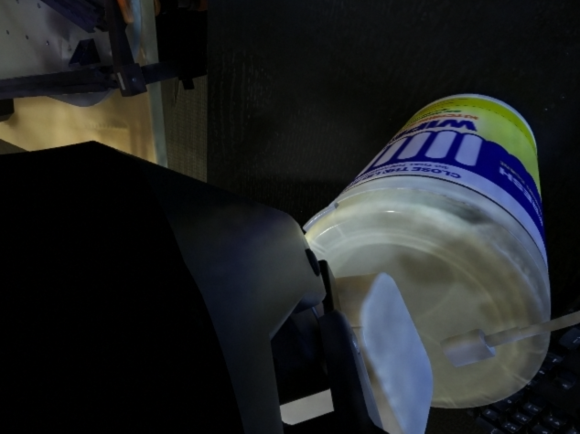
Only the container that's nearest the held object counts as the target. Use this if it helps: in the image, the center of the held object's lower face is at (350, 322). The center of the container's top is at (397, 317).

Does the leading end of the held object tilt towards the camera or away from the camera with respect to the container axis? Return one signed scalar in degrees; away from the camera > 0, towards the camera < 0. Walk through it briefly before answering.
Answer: Leading end at (350, 322)
10 mm back along its center line: (339, 343)
If it were straight, that would be at (338, 343)
The difference has a component of 0.3 px towards the camera
At about 2.15 px/mm, that's 0.3 / 2.15 = 0.1 mm
Its rear end leans asin(0.1 / 10) = 1° that way, so its leading end points away from the camera
Final answer: 1
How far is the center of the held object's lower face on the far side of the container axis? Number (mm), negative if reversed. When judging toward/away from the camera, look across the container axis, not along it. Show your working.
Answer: Leading end at (350, 322), container at (397, 317)
Gap along the axis ≈ 36.3 mm
Pushed straight on, it lands at (382, 262)
Its miss has a component of 42.8 px towards the camera
Scale that way ≈ 1.85 px/mm
Offset = 42.8 / 1.85 = 23.1 mm
Final answer: -23.1
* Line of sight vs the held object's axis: 47 deg
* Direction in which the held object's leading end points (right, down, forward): [0.47, -0.44, 0.77]
